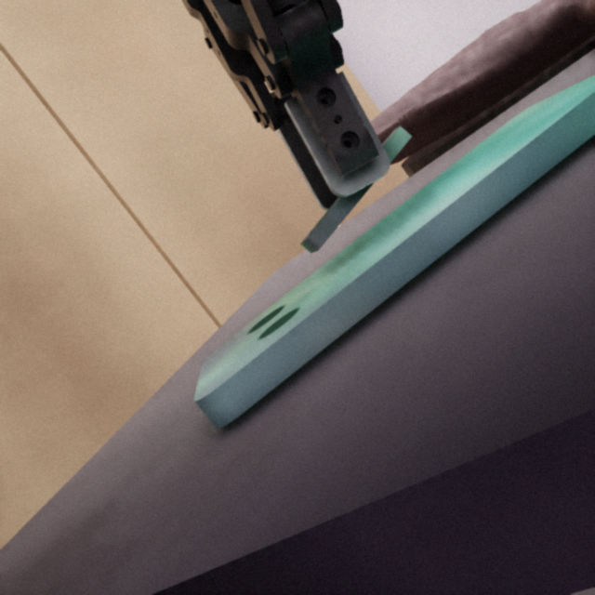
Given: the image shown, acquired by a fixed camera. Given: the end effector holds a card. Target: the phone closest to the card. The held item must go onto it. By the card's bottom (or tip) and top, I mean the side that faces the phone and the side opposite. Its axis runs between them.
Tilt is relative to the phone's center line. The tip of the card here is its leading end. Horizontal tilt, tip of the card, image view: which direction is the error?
Right
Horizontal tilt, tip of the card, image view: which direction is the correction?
Left
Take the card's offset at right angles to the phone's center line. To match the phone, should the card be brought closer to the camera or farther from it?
Closer
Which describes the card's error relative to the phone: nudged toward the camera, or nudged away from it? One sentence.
It's nudged away from the camera.
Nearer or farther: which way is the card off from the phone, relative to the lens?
Farther
